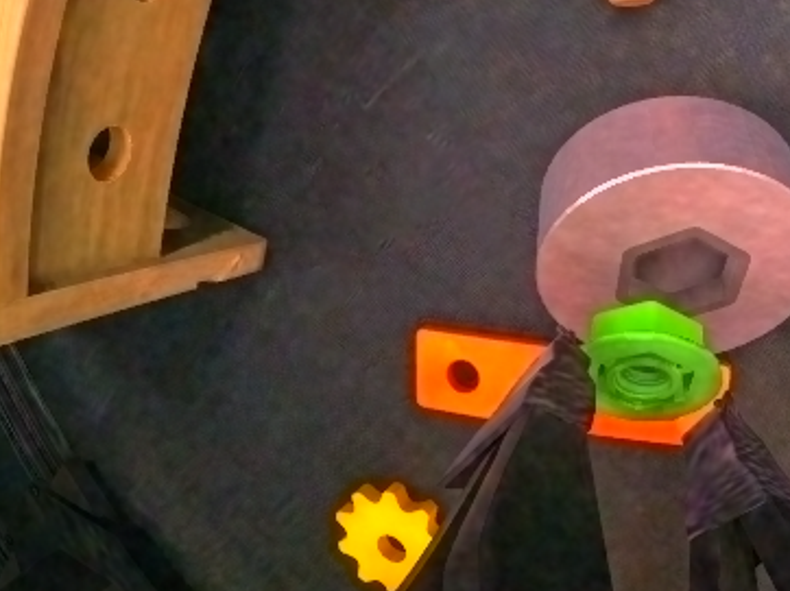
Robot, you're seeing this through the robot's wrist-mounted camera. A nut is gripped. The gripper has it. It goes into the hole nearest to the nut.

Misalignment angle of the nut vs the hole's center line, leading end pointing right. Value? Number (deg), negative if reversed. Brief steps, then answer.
Leading end at (644, 337)
10 mm back along its center line: (643, 374)
If it were straight, that would be at (648, 374)
The difference has a component of 4.4 px left
At about 4.59 px/mm, that's 4.4 / 4.59 = 1.0 mm
Its tail end leans asin(1.0 / 10) = 6° that way, so its leading end points right
=> 6
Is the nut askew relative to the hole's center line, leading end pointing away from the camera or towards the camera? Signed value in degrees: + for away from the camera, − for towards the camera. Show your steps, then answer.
Leading end at (644, 337)
10 mm back along its center line: (643, 374)
If it were straight, that would be at (648, 374)
The difference has a component of 0.4 px towards the camera
At about 2.5 px/mm, that's 0.4 / 2.5 = 0.2 mm
Its tail end leans asin(0.2 / 10) = 1° that way, so its leading end points away from the camera
=> 1
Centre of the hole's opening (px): (682, 278)
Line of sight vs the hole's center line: 49 deg
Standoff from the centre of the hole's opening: 16.8 mm
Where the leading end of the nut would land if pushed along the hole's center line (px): (640, 282)
